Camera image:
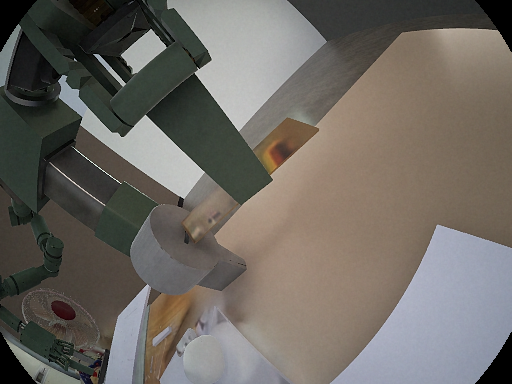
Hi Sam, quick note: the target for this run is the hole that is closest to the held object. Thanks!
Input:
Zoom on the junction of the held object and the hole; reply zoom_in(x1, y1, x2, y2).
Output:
zoom_in(160, 170, 260, 270)
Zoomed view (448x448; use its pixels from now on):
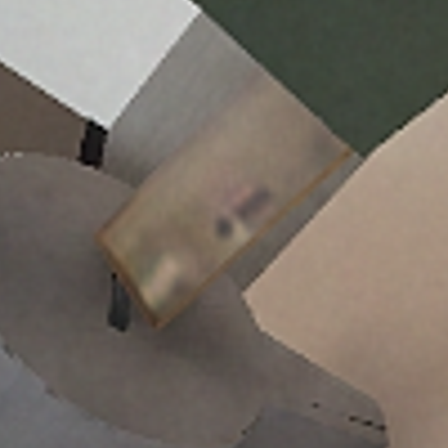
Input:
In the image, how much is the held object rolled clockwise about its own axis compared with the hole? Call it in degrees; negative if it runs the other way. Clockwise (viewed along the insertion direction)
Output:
-41
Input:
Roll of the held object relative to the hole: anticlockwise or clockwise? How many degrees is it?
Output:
Anticlockwise, 41 deg
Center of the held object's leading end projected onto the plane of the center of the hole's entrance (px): (122, 286)
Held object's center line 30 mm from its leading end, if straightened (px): (235, 150)
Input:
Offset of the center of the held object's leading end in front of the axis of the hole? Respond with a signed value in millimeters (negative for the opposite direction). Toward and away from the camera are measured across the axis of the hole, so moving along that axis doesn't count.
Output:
-0.3
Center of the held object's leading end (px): (124, 283)
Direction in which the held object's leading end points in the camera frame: [-0.72, 0.68, 0.14]
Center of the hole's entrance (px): (121, 287)
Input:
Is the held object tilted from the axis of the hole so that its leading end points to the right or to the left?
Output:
Left
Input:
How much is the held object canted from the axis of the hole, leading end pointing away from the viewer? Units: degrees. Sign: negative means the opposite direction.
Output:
-4
